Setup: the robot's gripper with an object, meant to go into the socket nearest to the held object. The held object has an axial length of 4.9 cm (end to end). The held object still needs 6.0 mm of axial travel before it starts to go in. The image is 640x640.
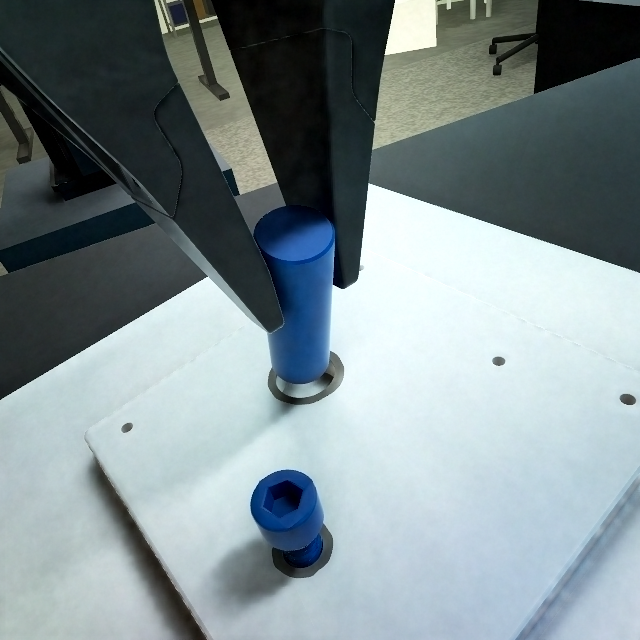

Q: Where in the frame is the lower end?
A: (300, 359)
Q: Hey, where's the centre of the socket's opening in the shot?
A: (305, 374)
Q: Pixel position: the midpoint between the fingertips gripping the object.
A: (307, 298)
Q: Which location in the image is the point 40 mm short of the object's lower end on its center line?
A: (295, 263)
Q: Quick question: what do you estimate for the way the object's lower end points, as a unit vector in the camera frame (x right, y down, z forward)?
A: [-0.01, 0.56, 0.83]
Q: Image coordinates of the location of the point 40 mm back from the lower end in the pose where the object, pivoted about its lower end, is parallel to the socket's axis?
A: (264, 235)
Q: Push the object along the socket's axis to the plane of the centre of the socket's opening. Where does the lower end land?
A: (304, 373)
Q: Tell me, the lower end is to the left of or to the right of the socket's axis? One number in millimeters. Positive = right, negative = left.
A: -0.2
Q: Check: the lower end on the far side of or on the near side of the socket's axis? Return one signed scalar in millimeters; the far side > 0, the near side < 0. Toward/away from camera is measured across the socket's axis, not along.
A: +0.2
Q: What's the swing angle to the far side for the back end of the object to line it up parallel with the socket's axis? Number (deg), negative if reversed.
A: +17
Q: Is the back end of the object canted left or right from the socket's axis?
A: right
